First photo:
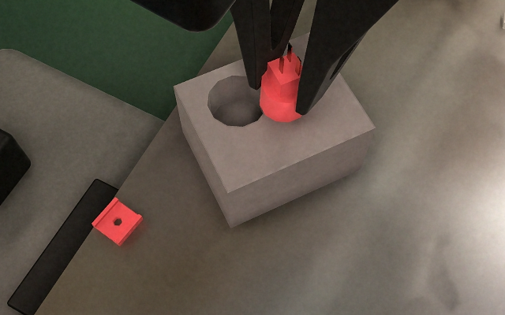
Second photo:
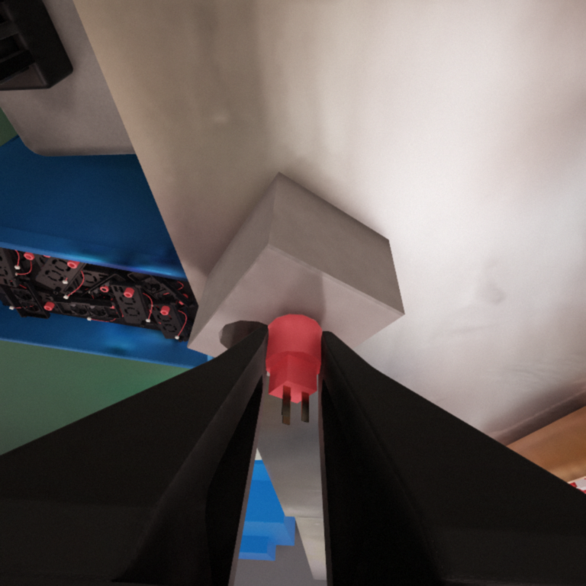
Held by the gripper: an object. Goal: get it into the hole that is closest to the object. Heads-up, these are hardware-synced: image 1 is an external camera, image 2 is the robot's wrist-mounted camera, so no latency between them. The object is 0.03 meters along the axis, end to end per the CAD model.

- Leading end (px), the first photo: [283, 102]
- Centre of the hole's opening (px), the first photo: [237, 100]
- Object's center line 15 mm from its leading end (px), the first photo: [286, 79]
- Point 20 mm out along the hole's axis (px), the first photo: [236, 68]
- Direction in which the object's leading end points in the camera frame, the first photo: [-0.02, 0.45, 0.90]
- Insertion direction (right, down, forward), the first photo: [0.00, 0.44, 0.90]
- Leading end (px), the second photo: [294, 329]
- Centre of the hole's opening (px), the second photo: [250, 340]
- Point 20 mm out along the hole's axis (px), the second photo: [242, 396]
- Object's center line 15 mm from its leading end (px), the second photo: [293, 371]
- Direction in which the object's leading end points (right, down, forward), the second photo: [0.03, -0.74, 0.67]
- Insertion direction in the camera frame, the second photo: [0.05, -0.75, 0.66]
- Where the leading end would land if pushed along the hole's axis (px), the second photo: [294, 328]
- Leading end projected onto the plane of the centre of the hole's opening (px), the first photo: [283, 103]

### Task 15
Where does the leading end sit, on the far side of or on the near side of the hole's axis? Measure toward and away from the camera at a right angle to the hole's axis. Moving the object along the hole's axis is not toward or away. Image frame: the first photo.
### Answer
Near side

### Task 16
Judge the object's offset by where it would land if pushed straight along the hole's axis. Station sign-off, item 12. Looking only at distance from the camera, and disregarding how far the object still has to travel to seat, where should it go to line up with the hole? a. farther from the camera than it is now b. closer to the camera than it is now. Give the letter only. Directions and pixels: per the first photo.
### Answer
a

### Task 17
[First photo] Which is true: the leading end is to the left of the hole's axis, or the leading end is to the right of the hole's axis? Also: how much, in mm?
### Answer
Right, 16.6 mm

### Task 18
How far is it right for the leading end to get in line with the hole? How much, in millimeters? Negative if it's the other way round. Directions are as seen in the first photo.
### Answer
-16.6
